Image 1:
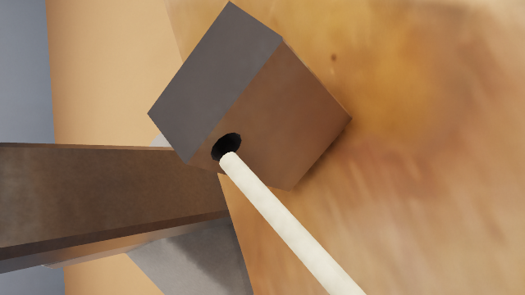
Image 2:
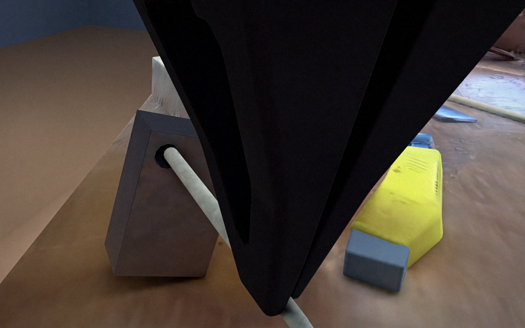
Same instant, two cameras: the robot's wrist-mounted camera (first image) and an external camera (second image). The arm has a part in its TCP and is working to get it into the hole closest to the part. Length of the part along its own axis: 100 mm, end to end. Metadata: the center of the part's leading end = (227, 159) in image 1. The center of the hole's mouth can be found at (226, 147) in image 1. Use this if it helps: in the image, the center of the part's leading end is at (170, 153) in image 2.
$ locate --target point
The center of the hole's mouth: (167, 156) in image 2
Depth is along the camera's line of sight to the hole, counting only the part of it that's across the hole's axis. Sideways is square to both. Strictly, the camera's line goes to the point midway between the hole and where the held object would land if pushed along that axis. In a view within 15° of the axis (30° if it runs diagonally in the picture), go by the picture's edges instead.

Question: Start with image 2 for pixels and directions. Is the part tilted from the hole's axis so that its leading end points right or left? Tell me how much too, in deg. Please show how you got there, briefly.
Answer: Leading end at (170, 153)
50 mm back along its center line: (226, 227)
If it were straight, that would be at (223, 229)
The difference has a component of 3.5 px right
At about 3.79 px/mm, that's 3.5 / 3.79 = 0.9 mm
Its back end leans asin(0.9 / 50) = 1° that way, so its leading end points left
Answer: Left, 1°
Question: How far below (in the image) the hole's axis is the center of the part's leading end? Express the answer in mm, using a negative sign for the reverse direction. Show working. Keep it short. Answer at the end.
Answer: Leading end at (170, 153), hole at (167, 156)
Gap along the axis ≈ 4.8 mm
Pushed straight in, it lands at (166, 148)
Its miss has a component of 8.0 px toward the top of the picture
Scale that way ≈ 2.65 px/mm
Offset = 8.0 / 2.65 = 3.0 mm
Answer: -3.0
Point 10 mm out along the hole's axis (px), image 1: (249, 172)
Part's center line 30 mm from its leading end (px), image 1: (312, 254)
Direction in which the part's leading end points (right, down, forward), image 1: [-0.60, -0.59, 0.54]
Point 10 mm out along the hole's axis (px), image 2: (175, 168)
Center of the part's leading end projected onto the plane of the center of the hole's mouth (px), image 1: (217, 147)
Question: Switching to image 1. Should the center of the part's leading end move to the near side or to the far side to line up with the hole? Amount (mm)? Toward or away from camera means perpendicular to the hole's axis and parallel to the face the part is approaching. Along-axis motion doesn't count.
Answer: Far side, 2.4 mm
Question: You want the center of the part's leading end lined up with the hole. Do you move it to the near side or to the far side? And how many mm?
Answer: Far side, 2.4 mm
